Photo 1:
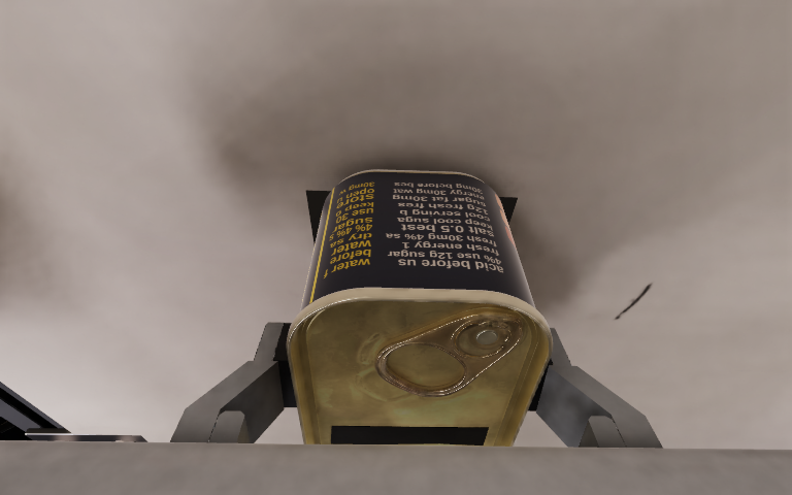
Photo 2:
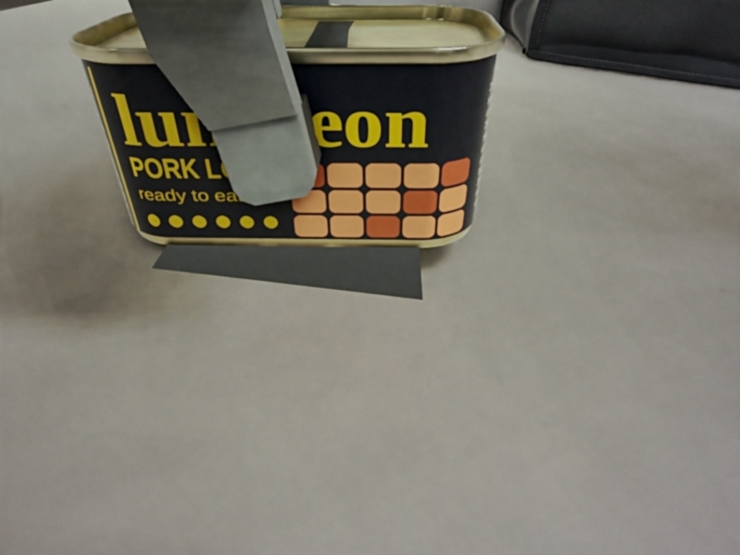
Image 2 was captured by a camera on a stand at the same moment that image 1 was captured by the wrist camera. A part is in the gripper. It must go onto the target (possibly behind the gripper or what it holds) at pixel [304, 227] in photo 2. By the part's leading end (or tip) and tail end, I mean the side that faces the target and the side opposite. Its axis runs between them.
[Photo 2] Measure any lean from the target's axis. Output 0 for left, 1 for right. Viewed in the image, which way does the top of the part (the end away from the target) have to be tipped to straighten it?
1
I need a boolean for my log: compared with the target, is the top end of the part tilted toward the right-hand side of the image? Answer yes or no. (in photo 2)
no
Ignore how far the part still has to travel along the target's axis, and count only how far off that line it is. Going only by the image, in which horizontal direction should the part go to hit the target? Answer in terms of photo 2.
Leftward
